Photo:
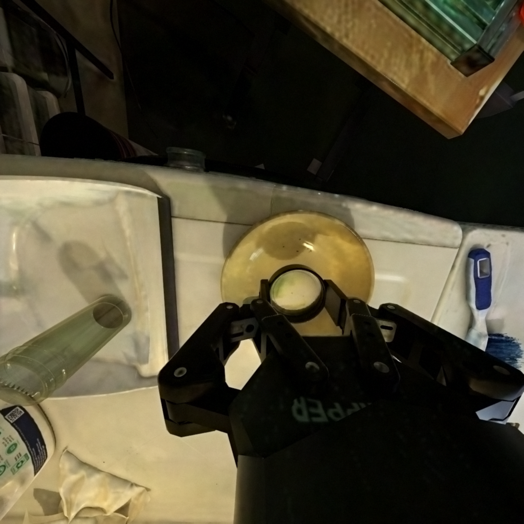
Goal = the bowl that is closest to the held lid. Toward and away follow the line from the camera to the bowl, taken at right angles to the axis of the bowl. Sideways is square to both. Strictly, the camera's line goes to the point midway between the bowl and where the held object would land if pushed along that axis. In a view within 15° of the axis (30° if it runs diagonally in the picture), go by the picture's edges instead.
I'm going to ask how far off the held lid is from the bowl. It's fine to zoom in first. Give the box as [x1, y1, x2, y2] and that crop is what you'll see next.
[190, 130, 470, 410]
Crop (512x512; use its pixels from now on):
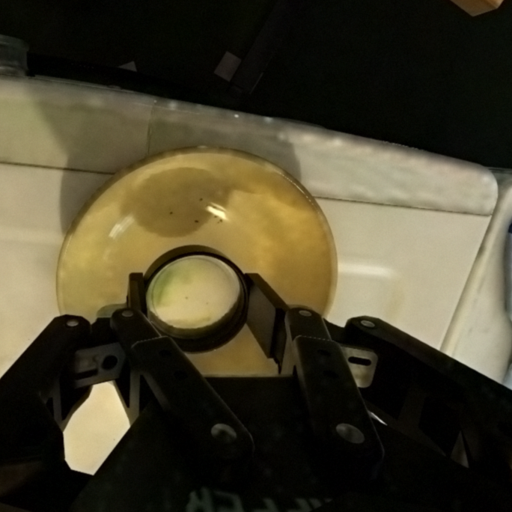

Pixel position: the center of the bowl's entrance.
[196, 290]

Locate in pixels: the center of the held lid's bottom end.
[190, 293]

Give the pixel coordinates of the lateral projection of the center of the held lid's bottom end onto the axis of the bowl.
[200, 299]

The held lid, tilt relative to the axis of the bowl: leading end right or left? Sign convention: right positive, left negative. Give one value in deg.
-1

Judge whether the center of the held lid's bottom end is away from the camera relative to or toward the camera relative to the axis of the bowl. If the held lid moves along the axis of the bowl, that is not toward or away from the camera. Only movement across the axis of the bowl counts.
Toward

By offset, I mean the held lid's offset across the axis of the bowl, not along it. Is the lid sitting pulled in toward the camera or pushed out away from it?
Pulled in toward the camera, 4.6 mm.
